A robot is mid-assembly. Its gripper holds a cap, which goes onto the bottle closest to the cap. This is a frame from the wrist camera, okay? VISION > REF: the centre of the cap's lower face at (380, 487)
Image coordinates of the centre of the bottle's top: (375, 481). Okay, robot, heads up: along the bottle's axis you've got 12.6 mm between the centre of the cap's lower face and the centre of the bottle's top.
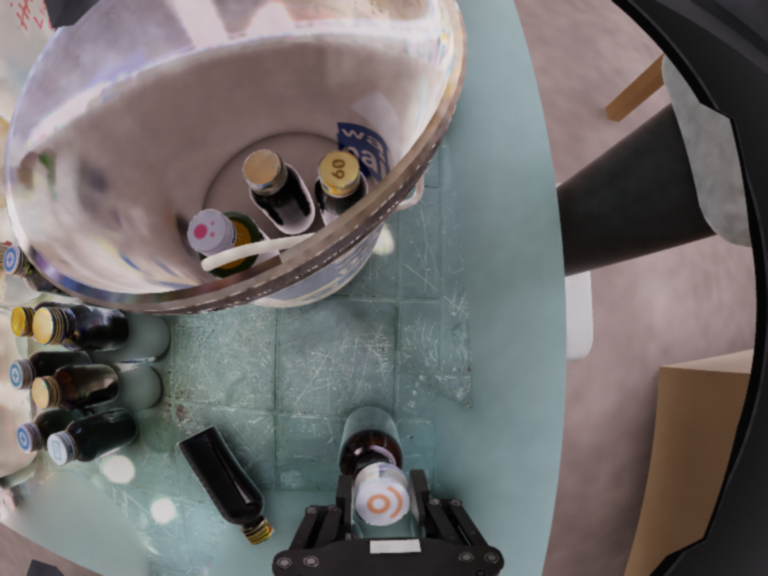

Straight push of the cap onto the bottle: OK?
Not yet. Shift the cap 2.7 mm left and 1.9 mm away from the camera. Then slide it straight on.
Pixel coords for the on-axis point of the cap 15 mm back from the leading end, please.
(381, 498)
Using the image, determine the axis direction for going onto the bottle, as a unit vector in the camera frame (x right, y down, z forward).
[-0.06, 0.11, 0.99]
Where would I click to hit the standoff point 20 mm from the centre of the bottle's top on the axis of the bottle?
(376, 496)
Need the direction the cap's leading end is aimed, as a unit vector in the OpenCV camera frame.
[-0.06, 0.11, 0.99]
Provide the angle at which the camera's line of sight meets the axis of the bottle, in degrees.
24
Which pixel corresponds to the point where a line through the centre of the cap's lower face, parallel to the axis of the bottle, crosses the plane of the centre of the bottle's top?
(379, 478)
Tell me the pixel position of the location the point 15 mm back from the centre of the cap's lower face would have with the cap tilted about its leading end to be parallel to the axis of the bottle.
(381, 498)
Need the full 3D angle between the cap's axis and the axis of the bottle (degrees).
0
